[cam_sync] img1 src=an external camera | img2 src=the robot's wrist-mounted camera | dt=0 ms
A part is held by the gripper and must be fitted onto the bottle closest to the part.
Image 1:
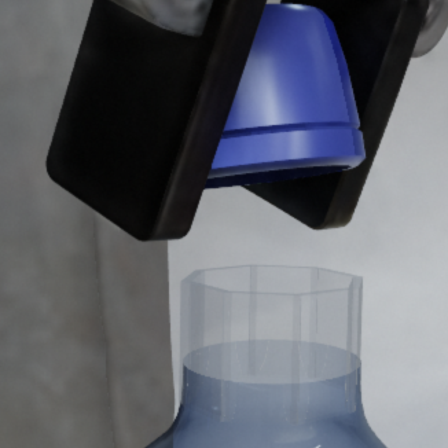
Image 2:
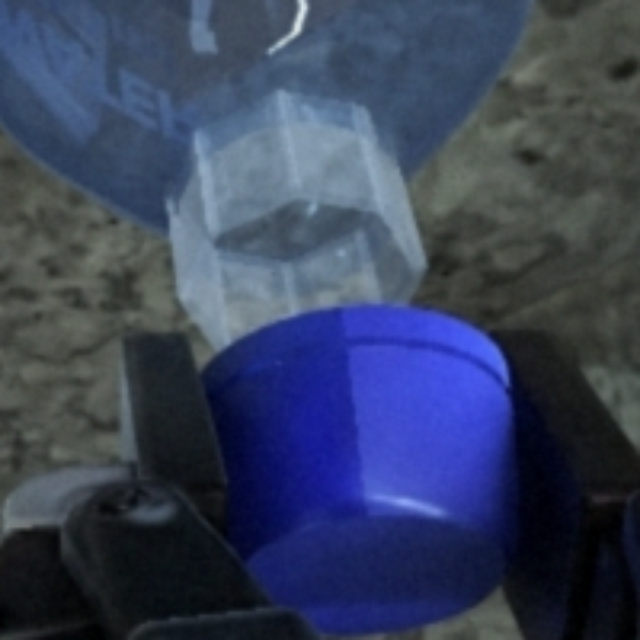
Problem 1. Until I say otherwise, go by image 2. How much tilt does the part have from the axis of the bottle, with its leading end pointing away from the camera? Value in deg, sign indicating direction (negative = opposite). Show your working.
Leading end at (344, 389)
20 mm back along its center line: (366, 565)
If it were straight, that would be at (375, 542)
The difference has a component of 24.2 px away from the camera
At about 6.56 px/mm, that's 24.2 / 6.56 = 3.7 mm
Its tail end leans asin(3.7 / 20) = 11° that way, so its leading end points towards the camera
So: -11
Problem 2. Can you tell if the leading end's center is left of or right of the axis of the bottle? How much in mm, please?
2.1 mm right
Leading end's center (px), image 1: (253, 178)
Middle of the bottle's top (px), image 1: (274, 278)
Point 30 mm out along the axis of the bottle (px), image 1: (279, 63)
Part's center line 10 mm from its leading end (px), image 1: (244, 107)
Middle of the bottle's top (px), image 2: (301, 283)
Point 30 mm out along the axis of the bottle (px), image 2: (343, 495)
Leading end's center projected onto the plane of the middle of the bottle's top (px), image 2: (325, 297)
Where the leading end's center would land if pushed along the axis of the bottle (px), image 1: (250, 279)
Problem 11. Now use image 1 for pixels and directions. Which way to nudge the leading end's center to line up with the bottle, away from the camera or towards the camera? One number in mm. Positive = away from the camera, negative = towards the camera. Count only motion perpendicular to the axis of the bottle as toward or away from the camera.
0.8
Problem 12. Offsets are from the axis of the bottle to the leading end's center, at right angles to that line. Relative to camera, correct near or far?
Far
